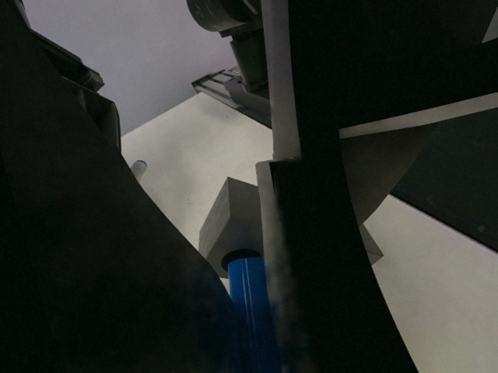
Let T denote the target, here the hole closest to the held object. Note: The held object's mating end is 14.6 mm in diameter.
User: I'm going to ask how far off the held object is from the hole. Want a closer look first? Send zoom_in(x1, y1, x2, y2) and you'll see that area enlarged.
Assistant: zoom_in(160, 183, 350, 373)
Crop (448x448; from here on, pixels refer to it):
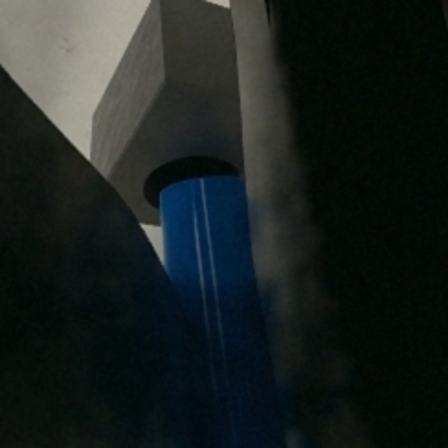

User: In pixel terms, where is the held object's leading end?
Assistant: x=202, y=188

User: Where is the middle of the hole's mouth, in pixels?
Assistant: x=193, y=187

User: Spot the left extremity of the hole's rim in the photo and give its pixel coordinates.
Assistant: x=143, y=193

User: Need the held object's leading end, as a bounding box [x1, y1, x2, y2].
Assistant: [159, 174, 245, 201]

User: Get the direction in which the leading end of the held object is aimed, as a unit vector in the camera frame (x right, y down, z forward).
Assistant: [-0.11, -0.83, 0.55]

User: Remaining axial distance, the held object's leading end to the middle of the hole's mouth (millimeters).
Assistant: 2.4 mm

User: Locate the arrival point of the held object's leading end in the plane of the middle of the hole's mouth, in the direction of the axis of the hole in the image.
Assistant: x=201, y=176

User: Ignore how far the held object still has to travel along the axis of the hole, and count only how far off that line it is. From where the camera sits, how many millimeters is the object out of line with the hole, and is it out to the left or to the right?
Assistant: 1.6 mm, to the right

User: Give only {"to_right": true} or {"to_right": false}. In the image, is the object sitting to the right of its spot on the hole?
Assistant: {"to_right": true}

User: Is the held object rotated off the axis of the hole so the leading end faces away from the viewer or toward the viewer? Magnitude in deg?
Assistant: 18° toward

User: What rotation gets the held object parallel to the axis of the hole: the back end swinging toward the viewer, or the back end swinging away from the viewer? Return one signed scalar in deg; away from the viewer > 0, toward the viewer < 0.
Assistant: -18

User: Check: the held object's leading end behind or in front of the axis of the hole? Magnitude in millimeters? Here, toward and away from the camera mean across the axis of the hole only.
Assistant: 2.8 mm in front

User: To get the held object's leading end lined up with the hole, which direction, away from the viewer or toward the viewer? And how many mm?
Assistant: 2.8 mm away

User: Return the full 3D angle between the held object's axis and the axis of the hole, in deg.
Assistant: 18
